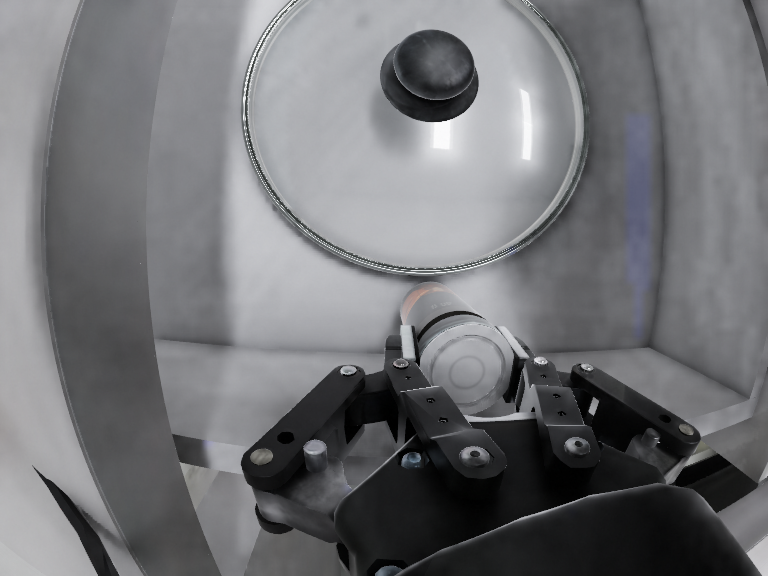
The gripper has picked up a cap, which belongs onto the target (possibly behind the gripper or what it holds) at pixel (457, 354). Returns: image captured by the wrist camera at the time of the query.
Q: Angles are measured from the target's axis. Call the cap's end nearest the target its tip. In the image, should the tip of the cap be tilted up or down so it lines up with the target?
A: down

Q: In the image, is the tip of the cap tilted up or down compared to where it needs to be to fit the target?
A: up
